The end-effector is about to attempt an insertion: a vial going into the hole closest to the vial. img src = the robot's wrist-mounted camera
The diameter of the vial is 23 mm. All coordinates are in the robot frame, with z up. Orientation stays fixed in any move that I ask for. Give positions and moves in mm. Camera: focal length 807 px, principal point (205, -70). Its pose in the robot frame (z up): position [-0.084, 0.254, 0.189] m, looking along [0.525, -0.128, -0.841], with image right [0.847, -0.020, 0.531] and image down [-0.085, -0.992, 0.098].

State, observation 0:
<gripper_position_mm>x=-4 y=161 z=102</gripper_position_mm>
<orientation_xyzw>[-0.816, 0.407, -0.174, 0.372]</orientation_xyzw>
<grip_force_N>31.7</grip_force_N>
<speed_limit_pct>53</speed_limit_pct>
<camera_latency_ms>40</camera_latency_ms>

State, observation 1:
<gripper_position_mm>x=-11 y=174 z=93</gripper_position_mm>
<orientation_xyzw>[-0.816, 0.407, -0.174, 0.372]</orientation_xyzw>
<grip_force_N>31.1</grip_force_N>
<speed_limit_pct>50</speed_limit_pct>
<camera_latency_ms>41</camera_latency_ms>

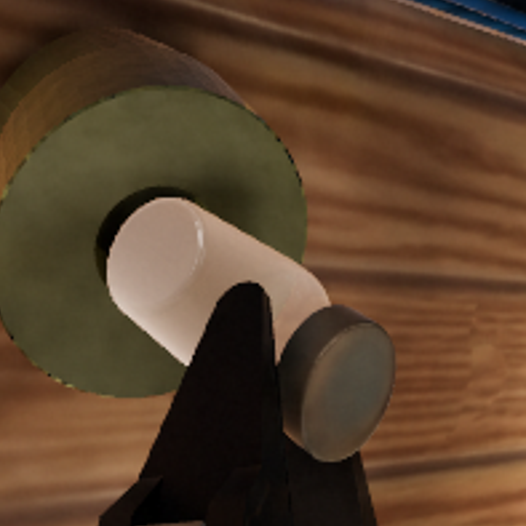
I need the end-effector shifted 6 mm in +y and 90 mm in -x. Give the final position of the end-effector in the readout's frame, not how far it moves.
x=-101 y=180 z=93
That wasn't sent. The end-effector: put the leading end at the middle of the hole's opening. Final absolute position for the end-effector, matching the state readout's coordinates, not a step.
x=-8 y=173 z=88
